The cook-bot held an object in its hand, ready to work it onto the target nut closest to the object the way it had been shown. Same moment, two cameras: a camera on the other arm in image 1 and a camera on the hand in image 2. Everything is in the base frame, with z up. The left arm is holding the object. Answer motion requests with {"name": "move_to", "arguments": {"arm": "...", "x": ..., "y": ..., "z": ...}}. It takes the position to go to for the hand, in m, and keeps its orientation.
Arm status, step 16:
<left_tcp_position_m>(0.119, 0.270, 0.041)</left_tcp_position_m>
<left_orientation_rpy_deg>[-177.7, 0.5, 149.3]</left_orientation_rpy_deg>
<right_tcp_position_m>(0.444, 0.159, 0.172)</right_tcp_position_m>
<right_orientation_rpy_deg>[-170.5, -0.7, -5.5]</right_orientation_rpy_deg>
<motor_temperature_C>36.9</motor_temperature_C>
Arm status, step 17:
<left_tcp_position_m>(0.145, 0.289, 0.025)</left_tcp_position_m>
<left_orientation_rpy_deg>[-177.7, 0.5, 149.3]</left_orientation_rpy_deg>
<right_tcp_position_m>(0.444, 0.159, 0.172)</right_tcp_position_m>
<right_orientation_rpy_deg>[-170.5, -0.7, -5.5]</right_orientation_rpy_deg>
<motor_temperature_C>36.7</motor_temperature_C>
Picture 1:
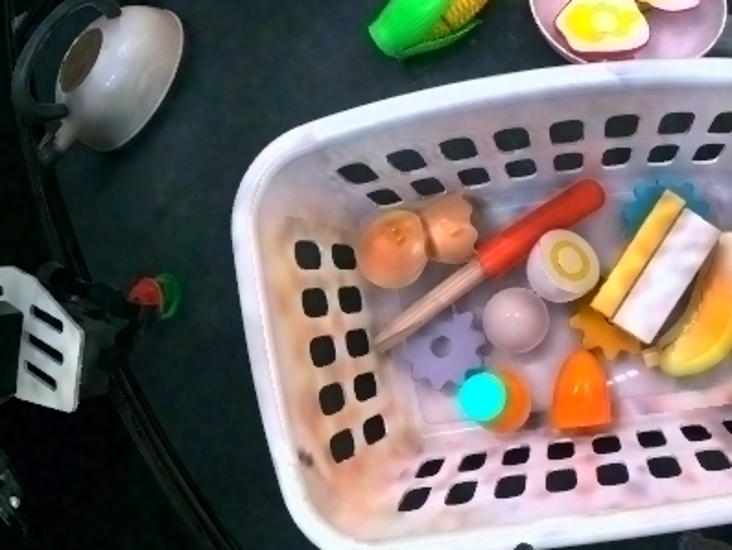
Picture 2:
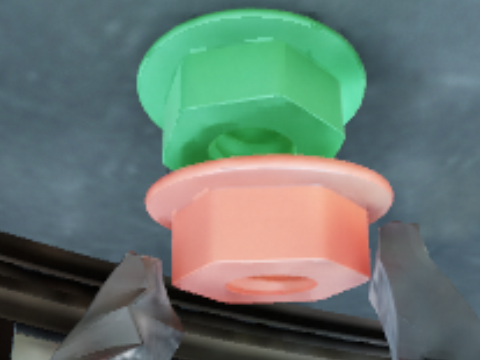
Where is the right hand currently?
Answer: (0.444, 0.159, 0.172)
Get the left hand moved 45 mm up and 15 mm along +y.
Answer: {"name": "move_to", "arguments": {"arm": "left", "x": 0.145, "y": 0.304, "z": 0.070}}
